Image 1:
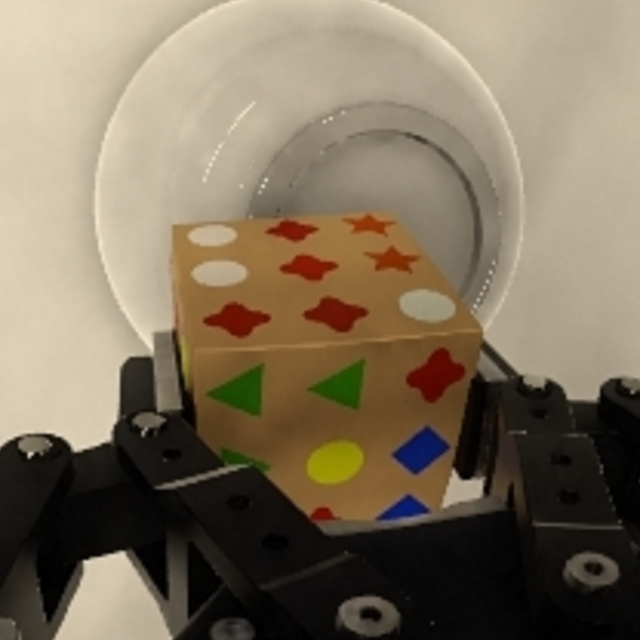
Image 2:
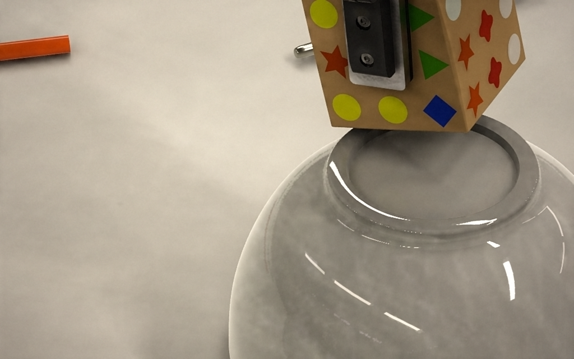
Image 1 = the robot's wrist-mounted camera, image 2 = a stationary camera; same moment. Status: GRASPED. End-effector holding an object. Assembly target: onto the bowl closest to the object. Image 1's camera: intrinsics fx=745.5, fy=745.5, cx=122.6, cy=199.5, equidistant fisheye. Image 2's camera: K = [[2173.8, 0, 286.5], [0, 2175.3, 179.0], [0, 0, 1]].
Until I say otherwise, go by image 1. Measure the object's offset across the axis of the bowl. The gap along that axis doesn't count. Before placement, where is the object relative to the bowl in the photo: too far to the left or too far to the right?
It's too far to the left.
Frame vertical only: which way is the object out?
Toward the bottom
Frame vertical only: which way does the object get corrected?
Toward the top
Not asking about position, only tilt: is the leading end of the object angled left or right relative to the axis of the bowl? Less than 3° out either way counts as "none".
none
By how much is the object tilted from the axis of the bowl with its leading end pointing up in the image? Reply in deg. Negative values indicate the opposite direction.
14.6
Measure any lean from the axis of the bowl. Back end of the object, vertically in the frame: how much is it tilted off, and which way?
14.6°, down
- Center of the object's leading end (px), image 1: [280, 314]
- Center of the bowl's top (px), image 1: [378, 242]
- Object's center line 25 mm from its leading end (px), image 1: [301, 372]
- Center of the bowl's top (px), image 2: [432, 173]
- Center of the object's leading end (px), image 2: [430, 94]
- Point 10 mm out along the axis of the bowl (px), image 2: [432, 149]
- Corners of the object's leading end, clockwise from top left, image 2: [395, 57], [527, 59], [468, 135], [332, 130]
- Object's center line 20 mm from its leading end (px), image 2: [418, 45]
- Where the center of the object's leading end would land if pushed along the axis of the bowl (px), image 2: [430, 118]
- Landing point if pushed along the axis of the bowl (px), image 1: [271, 303]
